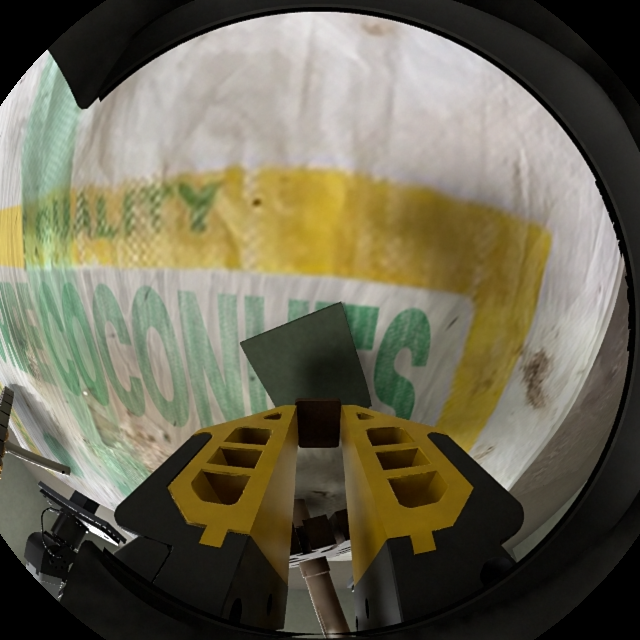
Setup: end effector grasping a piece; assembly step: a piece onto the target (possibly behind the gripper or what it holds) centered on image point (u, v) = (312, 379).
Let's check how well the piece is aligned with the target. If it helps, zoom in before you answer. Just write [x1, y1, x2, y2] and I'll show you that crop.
[210, 200, 490, 480]
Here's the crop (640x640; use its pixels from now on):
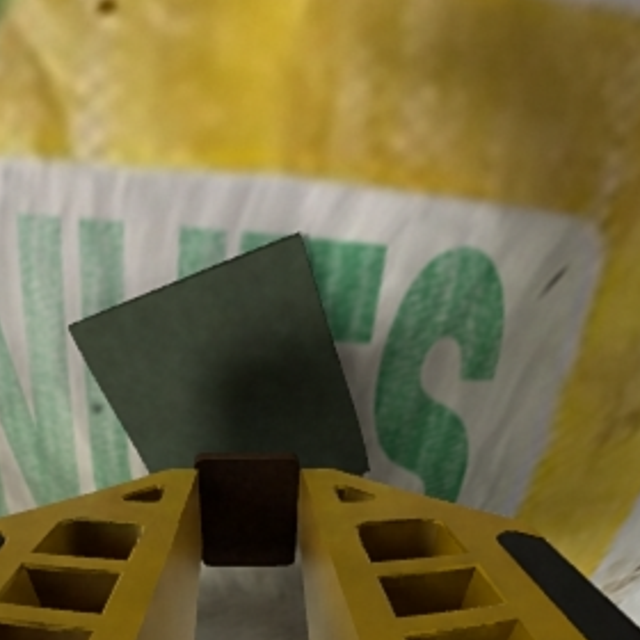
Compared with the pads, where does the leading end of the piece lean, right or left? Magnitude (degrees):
Can't tell exactly from this view: probably between 21° left and 23° right. A closer look or another angle would help.
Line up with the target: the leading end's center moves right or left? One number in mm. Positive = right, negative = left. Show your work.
Leading end at [247, 509], target at [233, 410]
Gap along the axis ≈ 26.0 mm
Pushed straight on, it lands at [248, 418]
Its miss has a component of 15.3 px right
Scale that way ≈ 5.08 px/mm
Offset = 15.3 / 5.08 = 3.0 mm
=> -3.0
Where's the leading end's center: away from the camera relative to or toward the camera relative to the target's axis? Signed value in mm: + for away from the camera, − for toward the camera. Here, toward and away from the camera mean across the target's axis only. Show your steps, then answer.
Leading end at [247, 509], target at [233, 410]
Gap along the axis ≈ 26.0 mm
Pushed straight on, it lands at [248, 418]
Its miss has a component of 8.0 px away from the camera
Scale that way ≈ 4.1 px/mm
Offset = 8.0 / 4.1 = 2.0 mm
=> 2.0
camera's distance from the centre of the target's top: 12.0 cm
